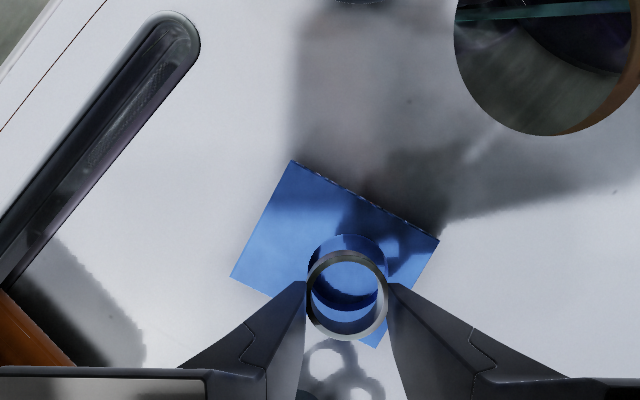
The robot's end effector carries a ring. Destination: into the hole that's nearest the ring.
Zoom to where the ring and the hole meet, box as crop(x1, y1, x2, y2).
crop(250, 210, 400, 360)
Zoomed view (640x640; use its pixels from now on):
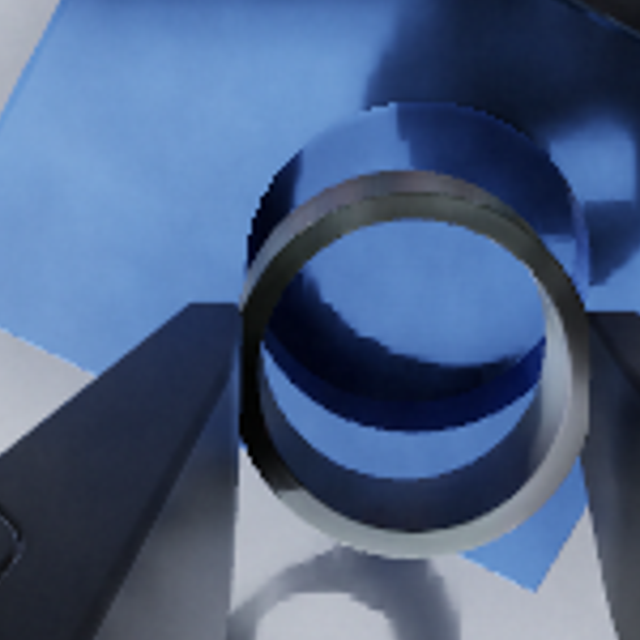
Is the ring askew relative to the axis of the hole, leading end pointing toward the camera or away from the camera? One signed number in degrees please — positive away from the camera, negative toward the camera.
+8
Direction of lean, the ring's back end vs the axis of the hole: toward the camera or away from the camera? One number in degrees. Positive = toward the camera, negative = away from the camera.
+8
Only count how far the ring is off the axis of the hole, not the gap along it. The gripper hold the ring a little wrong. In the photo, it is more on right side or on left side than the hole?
Left side
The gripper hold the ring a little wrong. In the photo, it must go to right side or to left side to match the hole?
Right side
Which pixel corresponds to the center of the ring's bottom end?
(403, 336)
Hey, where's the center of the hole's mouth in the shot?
(418, 270)
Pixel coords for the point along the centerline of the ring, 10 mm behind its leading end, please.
(413, 374)
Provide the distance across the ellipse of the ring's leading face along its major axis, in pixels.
336 px
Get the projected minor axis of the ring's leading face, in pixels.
333 px
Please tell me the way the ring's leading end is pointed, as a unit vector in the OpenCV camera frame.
[0.00, -0.01, 1.00]
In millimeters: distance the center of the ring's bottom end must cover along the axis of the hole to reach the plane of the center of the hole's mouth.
13.4 mm
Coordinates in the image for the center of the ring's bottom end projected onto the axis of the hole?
(436, 329)
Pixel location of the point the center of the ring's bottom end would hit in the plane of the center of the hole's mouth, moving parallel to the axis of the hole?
(388, 276)
